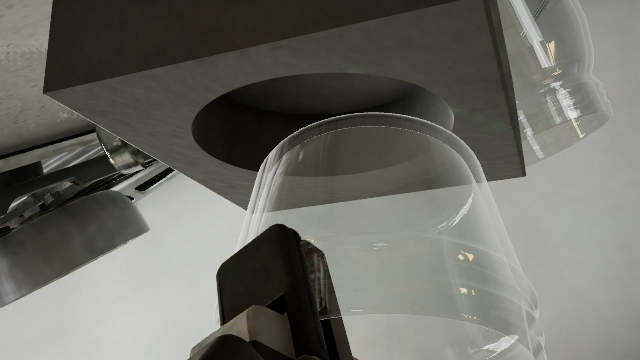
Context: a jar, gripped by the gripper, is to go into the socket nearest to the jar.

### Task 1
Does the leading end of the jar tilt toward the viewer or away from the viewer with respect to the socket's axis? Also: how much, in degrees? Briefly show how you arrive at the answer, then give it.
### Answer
If it were straight, the jar would be seen about 72° from end-on
It's seen about 53° from end-on
Its rear end leans 72 - 53 = 19° toward the viewer, so its leading end points away from the viewer
=> 19° away

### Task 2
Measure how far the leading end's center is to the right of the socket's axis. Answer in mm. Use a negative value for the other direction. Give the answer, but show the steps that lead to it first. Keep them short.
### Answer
Leading end at (367, 183), socket at (323, 134)
Gap along the axis ≈ 14.7 mm
Pushed straight in, it lands at (364, 138)
Its miss has a component of 41.5 px to the right
Scale that way ≈ 3.23 px/mm
Offset = 41.5 / 3.23 = 12.8 mm
=> +12.8

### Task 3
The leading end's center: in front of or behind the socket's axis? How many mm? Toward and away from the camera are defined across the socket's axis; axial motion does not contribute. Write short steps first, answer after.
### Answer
Leading end at (367, 183), socket at (323, 134)
Gap along the axis ≈ 14.7 mm
Pushed straight in, it lands at (364, 138)
Its miss has a component of 6.9 px away from the viewer
Scale that way ≈ 1.24 px/mm
Offset = 6.9 / 1.24 = 5.6 mm
=> 5.6 mm behind

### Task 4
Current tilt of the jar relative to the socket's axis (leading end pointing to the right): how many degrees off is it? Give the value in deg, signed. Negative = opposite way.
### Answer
+1
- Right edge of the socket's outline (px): (453, 127)
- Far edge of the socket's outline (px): (328, 176)
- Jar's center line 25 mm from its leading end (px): (371, 253)
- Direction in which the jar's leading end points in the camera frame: [0.00, -0.79, 0.61]
